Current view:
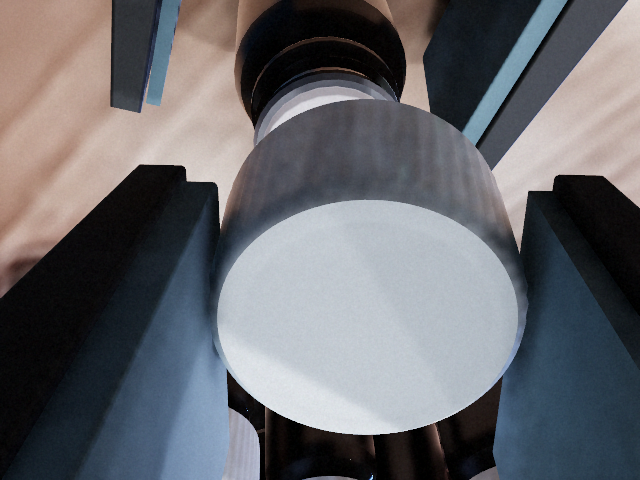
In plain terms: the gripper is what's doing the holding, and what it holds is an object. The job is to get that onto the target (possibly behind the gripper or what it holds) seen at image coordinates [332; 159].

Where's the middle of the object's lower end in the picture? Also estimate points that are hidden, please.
[363, 226]

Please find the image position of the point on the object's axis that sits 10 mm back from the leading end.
[364, 286]

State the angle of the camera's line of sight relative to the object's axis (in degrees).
32

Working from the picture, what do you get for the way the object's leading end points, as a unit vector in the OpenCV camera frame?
[0.03, -0.54, 0.84]

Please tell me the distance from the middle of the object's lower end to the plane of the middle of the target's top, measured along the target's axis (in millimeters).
18

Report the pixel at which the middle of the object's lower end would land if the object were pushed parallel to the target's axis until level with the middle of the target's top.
[347, 137]

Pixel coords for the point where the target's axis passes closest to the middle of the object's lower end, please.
[345, 250]

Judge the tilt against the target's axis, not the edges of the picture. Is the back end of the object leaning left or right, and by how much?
Left, 5°

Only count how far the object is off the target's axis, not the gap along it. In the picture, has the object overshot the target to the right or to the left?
It has overshot to the right.

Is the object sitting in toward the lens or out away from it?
in

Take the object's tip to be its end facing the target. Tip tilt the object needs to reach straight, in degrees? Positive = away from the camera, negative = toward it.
-6°
